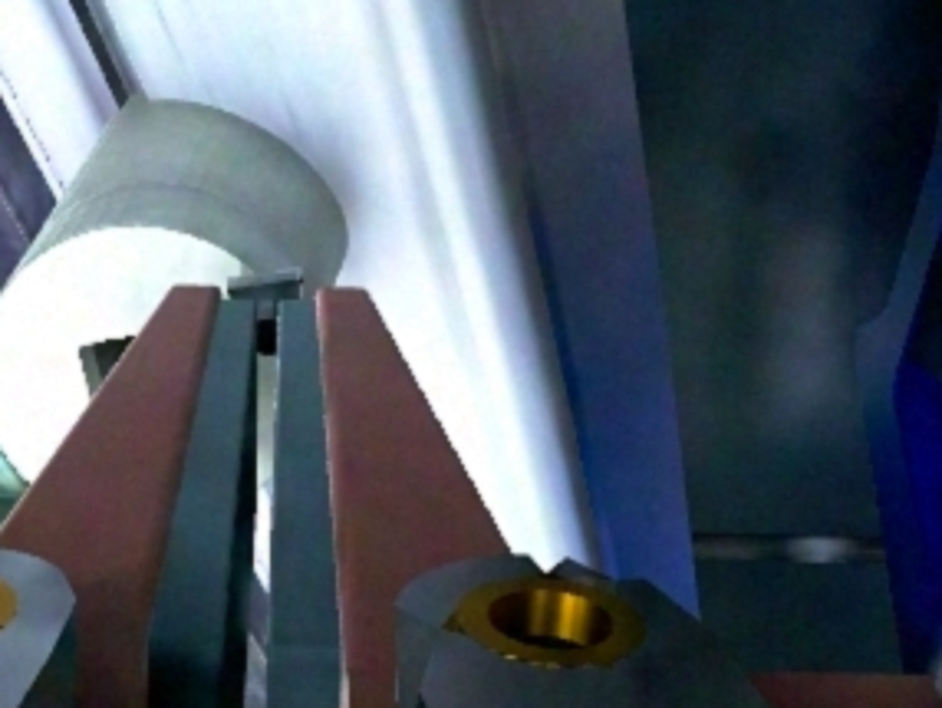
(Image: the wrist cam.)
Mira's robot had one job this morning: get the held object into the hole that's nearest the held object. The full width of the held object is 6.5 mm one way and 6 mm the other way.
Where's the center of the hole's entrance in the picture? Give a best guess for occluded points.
[143, 385]

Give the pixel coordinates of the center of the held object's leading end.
[270, 300]

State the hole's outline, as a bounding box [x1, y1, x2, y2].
[76, 326, 208, 442]

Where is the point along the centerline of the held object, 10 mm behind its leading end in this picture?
[268, 335]

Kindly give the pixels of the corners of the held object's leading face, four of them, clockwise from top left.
[228, 277], [301, 265], [311, 323], [239, 334]

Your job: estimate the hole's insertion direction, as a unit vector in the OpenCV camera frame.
[-0.01, -0.40, 0.92]

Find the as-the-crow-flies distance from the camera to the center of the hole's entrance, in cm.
12.1 cm

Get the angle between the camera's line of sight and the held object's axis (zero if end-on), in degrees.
16

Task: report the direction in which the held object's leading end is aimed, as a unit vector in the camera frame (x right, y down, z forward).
[-0.01, -0.36, 0.93]

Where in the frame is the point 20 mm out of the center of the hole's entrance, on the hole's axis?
[116, 481]

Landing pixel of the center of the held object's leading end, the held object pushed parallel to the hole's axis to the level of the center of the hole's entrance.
[270, 296]

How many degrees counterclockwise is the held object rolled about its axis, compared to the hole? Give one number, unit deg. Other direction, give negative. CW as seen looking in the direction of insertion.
-1

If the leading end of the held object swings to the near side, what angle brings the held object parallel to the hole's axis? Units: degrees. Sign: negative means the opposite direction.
2

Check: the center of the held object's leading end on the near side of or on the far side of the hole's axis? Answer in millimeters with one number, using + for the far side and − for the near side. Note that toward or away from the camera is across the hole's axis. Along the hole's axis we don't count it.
-10.6

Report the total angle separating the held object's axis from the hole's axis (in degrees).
2
